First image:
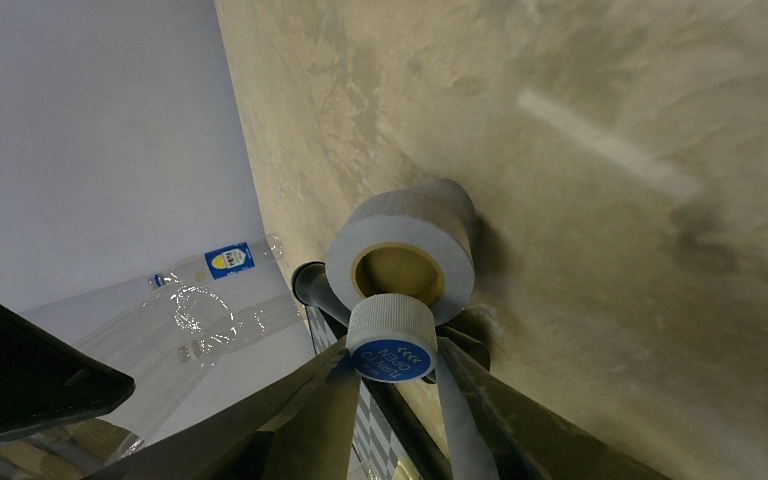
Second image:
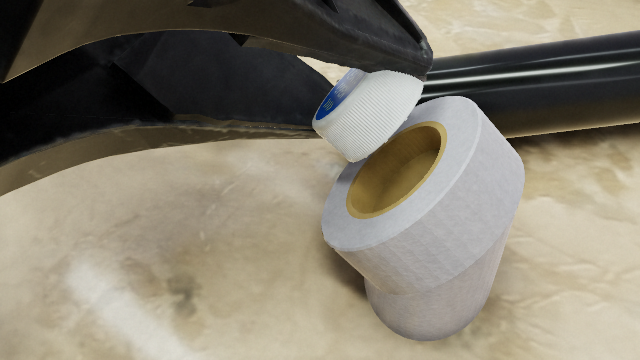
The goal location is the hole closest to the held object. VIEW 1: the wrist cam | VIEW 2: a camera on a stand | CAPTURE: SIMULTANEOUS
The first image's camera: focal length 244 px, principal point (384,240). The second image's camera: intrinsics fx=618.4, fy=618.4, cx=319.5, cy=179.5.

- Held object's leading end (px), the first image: (391,320)
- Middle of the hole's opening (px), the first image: (396,282)
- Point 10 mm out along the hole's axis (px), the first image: (391,302)
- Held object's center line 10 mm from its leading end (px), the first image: (391,346)
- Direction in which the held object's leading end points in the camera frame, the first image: [0.05, -0.58, 0.81]
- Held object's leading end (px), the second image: (385,121)
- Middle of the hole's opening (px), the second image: (394,168)
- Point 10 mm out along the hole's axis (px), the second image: (370,144)
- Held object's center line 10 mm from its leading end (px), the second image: (359,98)
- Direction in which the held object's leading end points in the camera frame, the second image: [0.74, 0.62, 0.25]
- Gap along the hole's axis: 8.2 mm
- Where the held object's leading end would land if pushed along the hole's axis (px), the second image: (403,140)
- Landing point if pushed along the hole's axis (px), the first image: (395,304)

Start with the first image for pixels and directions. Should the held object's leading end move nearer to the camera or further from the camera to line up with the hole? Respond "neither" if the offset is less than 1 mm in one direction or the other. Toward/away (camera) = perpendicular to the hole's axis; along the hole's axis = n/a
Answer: Nearer

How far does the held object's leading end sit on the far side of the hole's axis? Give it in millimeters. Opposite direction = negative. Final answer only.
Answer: 11.6

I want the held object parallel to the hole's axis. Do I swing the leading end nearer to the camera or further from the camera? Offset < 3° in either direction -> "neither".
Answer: neither

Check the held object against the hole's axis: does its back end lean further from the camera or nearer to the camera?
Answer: Further

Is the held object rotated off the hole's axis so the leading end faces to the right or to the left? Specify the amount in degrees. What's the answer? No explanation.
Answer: 8° left

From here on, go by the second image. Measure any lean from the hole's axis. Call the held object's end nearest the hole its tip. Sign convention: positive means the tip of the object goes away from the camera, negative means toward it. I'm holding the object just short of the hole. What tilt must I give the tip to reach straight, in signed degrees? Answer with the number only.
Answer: 7

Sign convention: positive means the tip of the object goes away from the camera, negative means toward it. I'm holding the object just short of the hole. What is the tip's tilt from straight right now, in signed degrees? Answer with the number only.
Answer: -7
